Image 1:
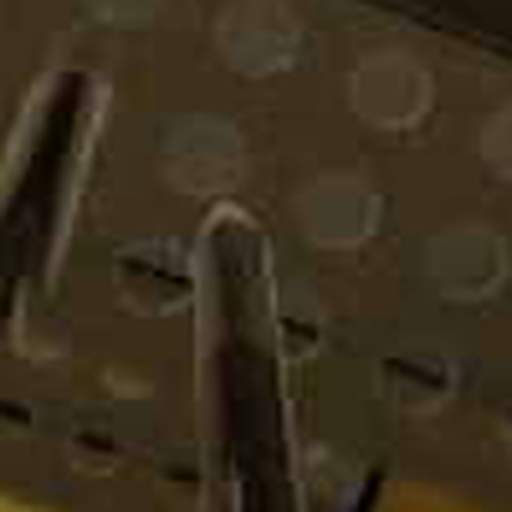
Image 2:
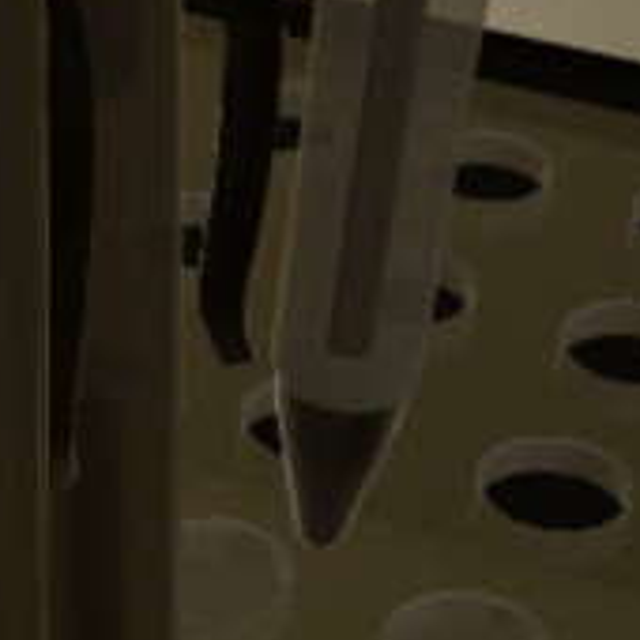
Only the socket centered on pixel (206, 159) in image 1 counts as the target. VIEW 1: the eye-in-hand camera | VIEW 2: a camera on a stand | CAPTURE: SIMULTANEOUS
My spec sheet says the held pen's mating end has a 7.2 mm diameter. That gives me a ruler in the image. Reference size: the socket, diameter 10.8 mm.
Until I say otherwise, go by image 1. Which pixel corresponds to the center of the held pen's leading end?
(226, 212)

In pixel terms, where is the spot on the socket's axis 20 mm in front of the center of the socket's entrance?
(211, 200)

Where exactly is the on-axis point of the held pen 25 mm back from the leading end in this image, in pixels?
(233, 282)

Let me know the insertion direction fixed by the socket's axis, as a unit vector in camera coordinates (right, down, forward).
[-0.05, -0.16, 0.99]

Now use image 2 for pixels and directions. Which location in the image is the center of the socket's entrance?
(213, 570)

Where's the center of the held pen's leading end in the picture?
(319, 538)

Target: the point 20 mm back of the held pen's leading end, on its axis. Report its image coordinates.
(354, 311)

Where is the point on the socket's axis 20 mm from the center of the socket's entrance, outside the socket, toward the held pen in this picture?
(221, 340)

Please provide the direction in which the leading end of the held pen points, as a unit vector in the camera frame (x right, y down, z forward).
[-0.05, 0.77, 0.64]

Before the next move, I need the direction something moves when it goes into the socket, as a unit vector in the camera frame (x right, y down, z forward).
[0.02, 0.78, 0.63]

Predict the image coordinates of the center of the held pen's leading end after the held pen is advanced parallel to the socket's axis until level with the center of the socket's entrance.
(318, 547)

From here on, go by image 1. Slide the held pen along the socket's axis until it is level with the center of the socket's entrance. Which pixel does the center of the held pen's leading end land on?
(226, 211)

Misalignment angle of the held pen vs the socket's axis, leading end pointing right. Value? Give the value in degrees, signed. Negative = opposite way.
1

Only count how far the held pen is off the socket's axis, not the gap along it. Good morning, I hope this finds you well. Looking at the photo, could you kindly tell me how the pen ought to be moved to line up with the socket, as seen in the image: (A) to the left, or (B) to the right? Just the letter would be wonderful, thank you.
A

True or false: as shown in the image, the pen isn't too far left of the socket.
True

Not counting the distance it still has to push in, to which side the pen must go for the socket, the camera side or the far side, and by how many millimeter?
To the camera side, 8.0 mm.

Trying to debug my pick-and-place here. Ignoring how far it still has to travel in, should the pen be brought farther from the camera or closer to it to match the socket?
Closer

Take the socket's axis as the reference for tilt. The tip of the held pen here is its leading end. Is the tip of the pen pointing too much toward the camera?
Yes

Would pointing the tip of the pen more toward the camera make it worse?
Yes

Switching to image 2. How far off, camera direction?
3.2 mm too far from the camera.

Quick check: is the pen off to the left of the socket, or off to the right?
It's off to the right.

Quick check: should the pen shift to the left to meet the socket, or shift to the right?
It should shift to the left.
